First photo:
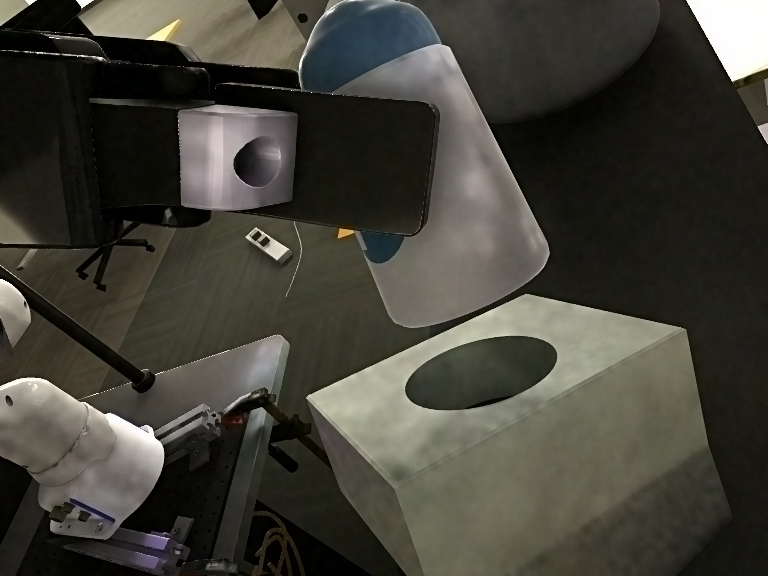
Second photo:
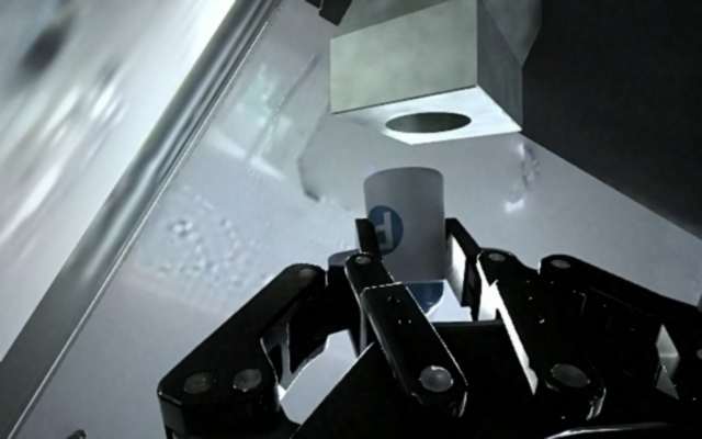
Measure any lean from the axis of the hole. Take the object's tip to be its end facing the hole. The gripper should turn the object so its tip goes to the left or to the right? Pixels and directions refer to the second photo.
So the tip goes to the right.
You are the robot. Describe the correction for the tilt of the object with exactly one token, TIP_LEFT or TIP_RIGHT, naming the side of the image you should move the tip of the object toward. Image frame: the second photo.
TIP_RIGHT
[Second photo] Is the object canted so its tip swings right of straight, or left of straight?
Left
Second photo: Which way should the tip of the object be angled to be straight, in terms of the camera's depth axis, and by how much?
Toward the camera, 8°
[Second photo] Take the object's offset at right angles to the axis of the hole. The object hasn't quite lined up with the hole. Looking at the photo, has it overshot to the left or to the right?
It has overshot to the left.
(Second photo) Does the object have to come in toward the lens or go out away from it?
in
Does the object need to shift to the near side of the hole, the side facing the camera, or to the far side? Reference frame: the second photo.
near
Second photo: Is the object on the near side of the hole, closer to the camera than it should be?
No
